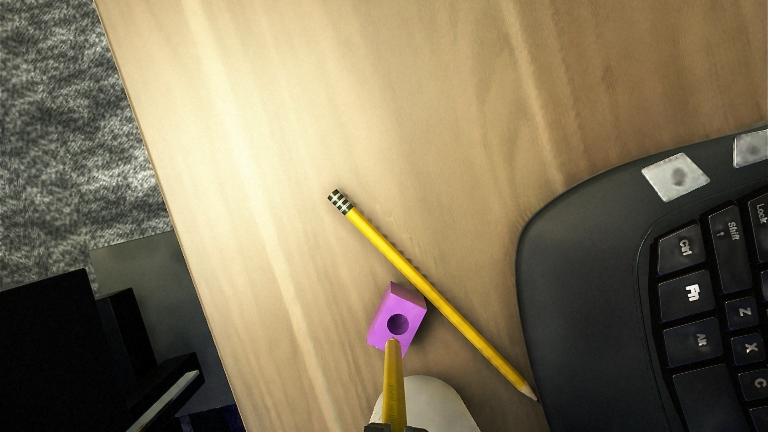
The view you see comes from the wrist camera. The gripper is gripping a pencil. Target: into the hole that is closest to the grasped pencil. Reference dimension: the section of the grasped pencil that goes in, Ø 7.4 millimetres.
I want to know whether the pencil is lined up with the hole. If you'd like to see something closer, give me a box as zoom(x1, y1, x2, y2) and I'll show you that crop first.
zoom(360, 290, 460, 390)
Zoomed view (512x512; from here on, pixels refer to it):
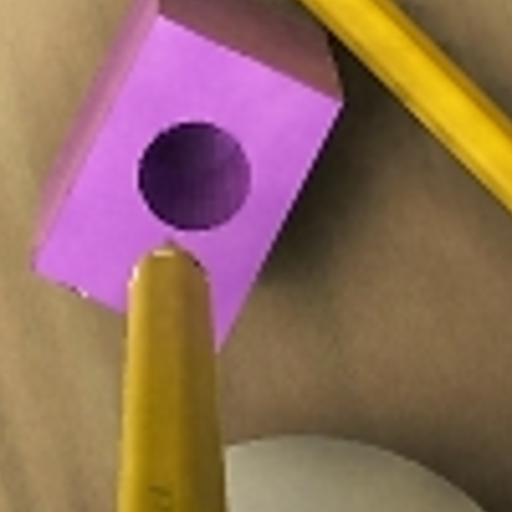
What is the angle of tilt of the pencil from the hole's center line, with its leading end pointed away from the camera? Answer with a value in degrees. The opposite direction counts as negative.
5
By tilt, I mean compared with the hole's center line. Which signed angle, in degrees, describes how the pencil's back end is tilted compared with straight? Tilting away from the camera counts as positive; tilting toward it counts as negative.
-5°
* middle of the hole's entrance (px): (194, 176)
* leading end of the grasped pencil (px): (169, 241)
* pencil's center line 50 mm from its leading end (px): (171, 412)
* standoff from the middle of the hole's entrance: 19.7 mm
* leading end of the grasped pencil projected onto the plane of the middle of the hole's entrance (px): (168, 177)
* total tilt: 5°
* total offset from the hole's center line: 2.8 mm
